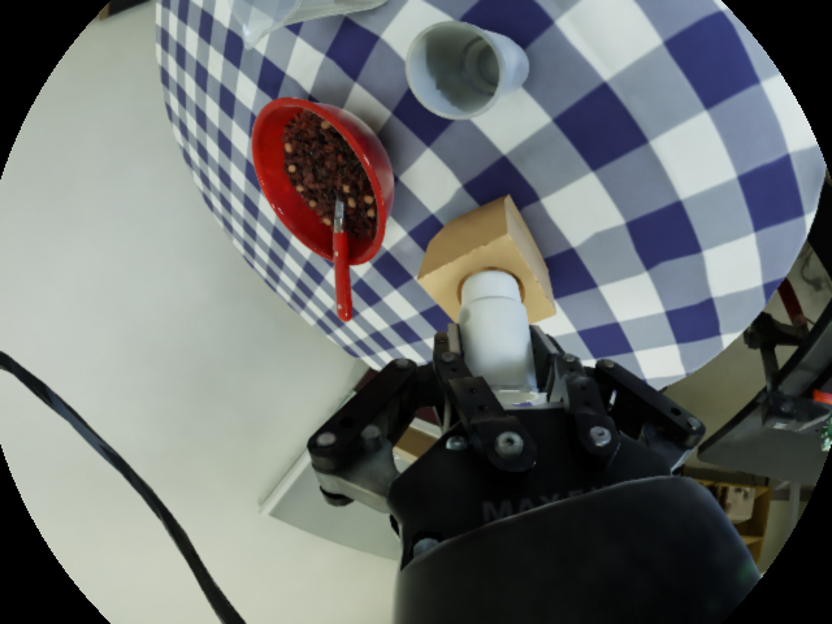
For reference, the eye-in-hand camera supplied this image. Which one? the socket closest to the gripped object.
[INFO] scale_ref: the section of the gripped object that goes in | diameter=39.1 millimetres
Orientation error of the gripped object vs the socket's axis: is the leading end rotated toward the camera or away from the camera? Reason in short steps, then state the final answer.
If it were straight, the gripped object would be seen about 38° from end-on
It's seen about 58° from end-on
Its rear end leans 58 - 38 = 20° away from the camera, so its leading end points toward the camera
Final answer: Toward

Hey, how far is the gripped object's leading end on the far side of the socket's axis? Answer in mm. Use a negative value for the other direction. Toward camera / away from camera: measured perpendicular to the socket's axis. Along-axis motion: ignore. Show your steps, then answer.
Leading end at [489, 282], socket at [490, 294]
Gap along the axis ≈ 6.5 mm
Pushed straight in, it lands at [489, 276]
Its miss has a component of 18.9 px toward the camera
Scale that way ≈ 1.25 px/mm
Offset = 18.9 / 1.25 = 15.1 mm
Final answer: -15.1

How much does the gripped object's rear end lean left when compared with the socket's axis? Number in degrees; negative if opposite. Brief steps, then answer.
Leading end at [489, 282]
50 mm back along its center line: [494, 364]
If it were straight, that would be at [486, 347]
The difference has a component of 9.9 px right
At about 1.98 px/mm, that's 9.9 / 1.98 = 5.0 mm
Its rear end leans asin(5.0 / 50) = 6° that way, so its leading end points left
Final answer: -6

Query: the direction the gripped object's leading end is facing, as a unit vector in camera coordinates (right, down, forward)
[0.05, -0.90, 0.44]

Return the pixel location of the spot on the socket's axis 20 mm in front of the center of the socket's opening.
[490, 316]
